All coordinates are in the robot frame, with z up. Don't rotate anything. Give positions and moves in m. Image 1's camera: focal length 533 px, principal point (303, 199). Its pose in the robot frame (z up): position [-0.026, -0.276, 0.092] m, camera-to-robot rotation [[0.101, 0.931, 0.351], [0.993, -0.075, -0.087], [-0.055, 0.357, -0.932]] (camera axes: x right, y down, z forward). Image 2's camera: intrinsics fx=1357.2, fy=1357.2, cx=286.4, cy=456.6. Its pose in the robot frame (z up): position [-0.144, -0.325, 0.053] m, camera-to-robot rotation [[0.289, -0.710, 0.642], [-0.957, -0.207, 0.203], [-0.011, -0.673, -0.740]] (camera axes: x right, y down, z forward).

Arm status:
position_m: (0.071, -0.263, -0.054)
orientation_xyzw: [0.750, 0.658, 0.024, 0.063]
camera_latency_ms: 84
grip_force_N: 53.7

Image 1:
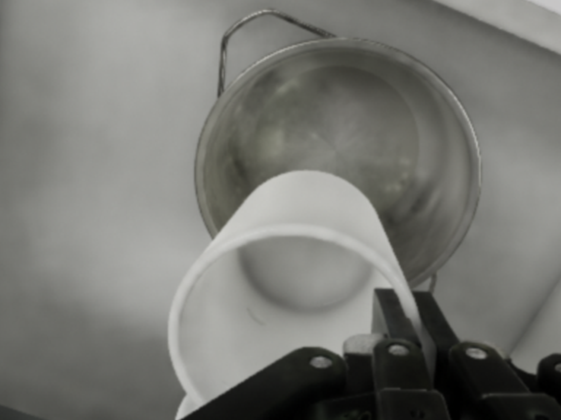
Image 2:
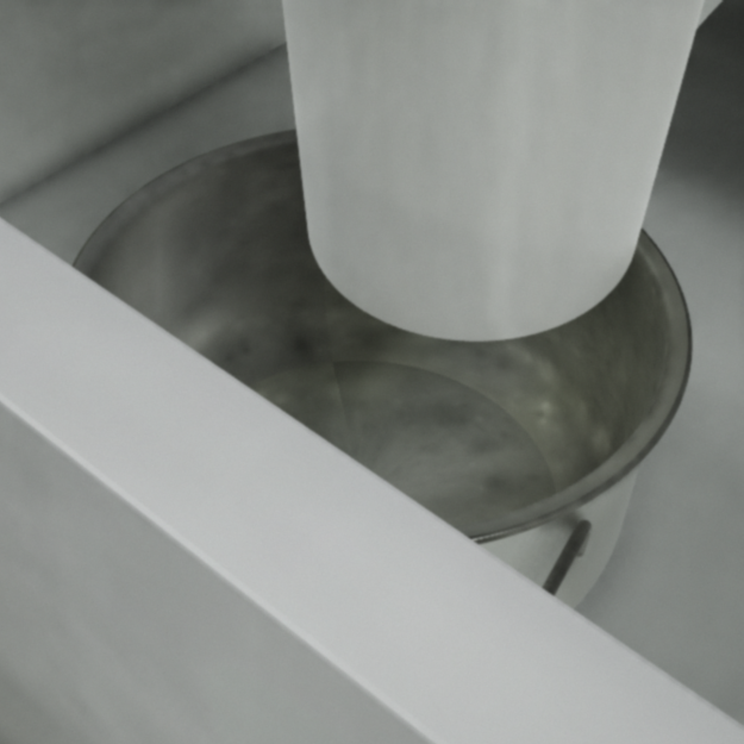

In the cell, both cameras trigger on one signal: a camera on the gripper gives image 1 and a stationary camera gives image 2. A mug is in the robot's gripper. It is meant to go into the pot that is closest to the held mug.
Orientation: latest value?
[0.750, 0.658, 0.024, 0.063]
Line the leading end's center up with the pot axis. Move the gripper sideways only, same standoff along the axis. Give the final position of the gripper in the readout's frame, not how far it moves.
(0.048, -0.249, -0.054)
